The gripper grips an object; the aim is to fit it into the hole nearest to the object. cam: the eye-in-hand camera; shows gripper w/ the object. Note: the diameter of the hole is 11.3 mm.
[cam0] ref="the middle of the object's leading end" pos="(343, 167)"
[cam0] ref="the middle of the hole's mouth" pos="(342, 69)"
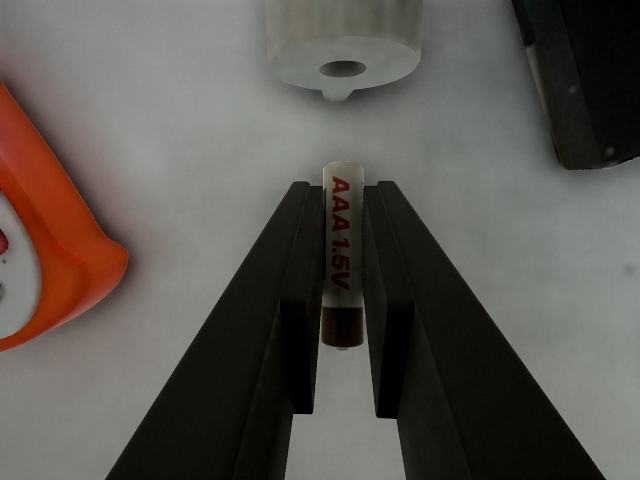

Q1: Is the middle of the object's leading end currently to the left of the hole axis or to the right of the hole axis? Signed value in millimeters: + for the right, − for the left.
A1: 0.2

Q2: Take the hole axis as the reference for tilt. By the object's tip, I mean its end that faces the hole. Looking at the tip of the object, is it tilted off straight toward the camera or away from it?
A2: Away

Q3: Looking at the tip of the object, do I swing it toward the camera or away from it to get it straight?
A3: Toward

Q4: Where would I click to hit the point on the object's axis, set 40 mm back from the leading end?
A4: (342, 329)

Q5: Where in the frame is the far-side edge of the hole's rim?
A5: (342, 77)

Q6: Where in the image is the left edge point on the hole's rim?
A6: (318, 70)

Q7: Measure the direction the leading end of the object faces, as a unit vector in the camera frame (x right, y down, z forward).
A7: [0.01, -0.99, 0.13]

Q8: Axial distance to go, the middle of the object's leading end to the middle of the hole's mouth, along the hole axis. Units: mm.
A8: 22.7 mm

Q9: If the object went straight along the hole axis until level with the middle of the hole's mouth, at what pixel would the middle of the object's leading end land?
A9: (343, 70)
